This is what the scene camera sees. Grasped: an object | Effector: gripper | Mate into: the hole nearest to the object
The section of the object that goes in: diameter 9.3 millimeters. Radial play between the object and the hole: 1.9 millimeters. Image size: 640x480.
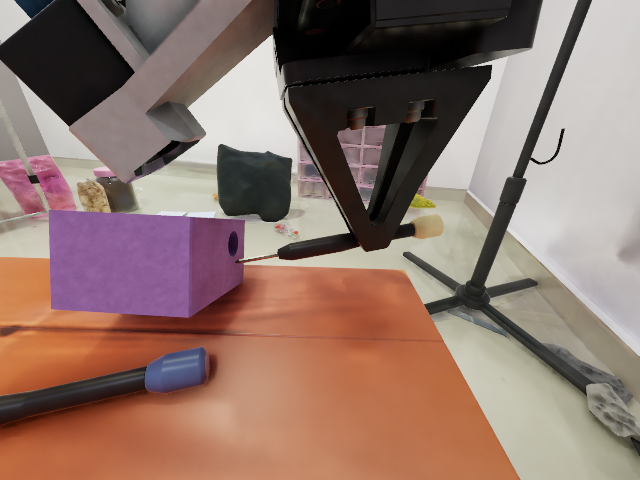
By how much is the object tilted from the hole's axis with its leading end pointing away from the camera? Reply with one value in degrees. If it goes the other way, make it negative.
-7

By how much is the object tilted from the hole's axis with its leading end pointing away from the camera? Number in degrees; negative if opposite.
-7

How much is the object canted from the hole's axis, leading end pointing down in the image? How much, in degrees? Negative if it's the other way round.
14
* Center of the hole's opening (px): (233, 243)
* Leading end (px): (234, 262)
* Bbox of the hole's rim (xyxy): [228, 231, 238, 256]
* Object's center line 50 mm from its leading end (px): (330, 244)
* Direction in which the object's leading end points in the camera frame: [-0.98, 0.18, -0.10]
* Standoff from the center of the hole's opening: 1.4 mm
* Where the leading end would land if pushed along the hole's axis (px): (231, 262)
